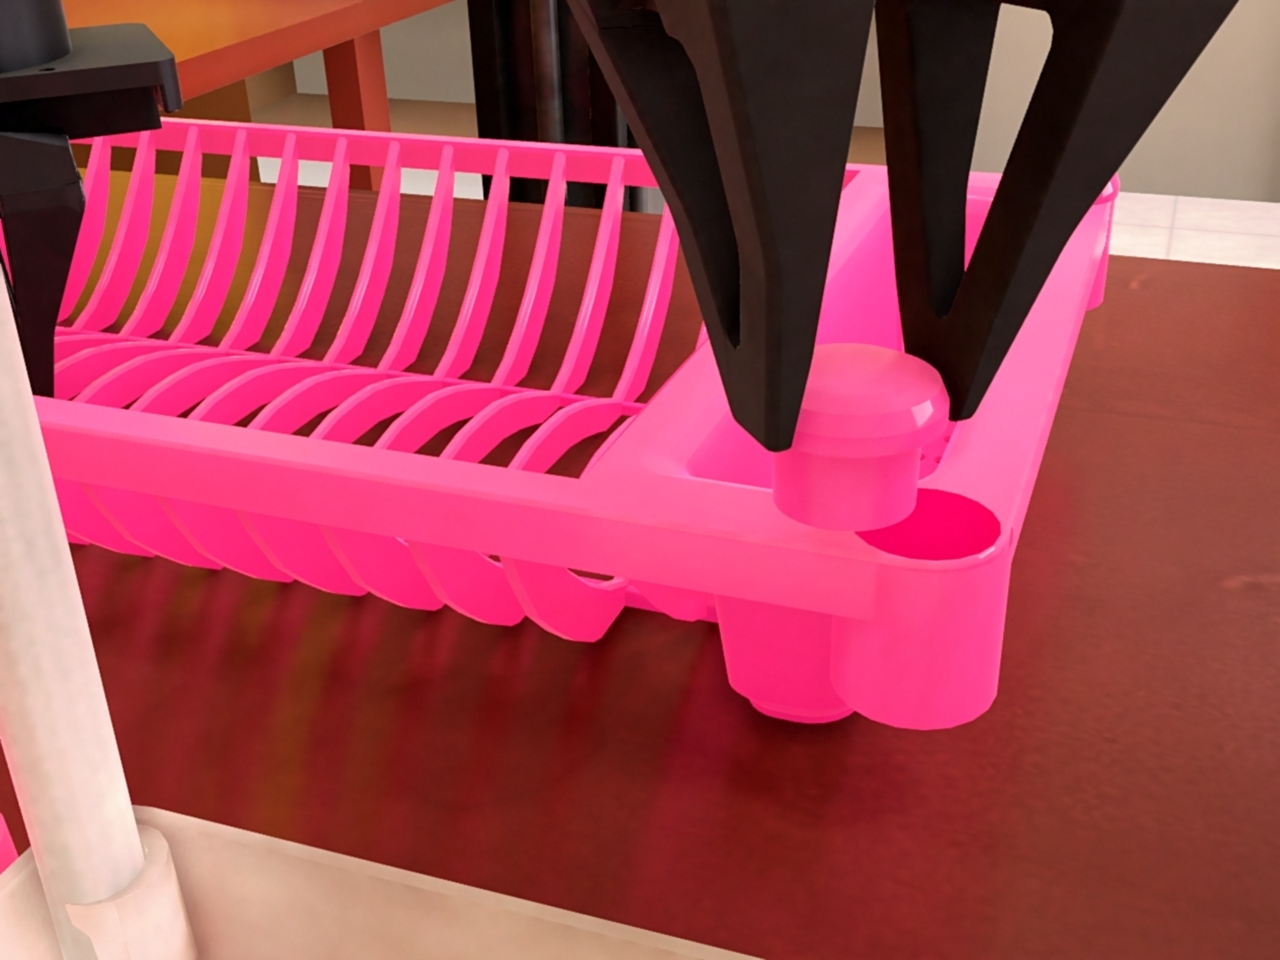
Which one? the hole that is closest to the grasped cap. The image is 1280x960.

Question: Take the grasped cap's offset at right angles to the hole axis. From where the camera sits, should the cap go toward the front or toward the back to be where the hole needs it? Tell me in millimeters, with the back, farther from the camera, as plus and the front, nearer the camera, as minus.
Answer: +9.4 mm
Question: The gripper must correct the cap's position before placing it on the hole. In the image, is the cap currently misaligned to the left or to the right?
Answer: To the left
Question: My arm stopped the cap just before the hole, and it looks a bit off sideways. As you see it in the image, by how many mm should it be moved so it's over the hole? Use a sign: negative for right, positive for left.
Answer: -12.8 mm
